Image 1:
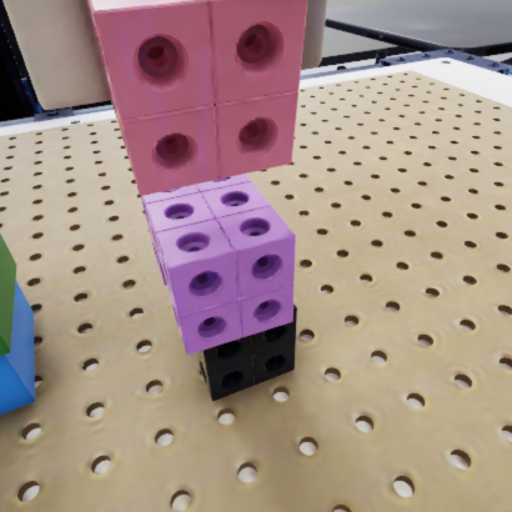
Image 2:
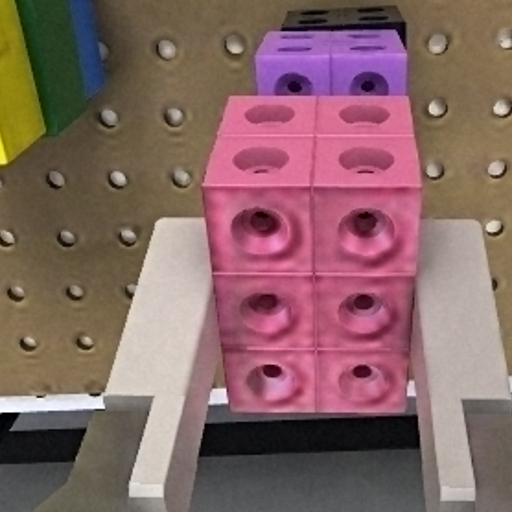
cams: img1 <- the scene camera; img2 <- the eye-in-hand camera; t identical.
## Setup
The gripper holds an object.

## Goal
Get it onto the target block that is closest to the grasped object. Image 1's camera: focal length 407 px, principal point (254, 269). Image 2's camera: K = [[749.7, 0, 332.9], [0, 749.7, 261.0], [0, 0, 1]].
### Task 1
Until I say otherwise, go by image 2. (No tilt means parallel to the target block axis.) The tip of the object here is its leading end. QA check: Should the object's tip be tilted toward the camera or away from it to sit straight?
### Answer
The tip should be tilted 10° away from the camera.

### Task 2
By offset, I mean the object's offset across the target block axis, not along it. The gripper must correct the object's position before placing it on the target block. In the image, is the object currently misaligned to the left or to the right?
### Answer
To the left

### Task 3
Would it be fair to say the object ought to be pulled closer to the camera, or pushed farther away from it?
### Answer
pulled
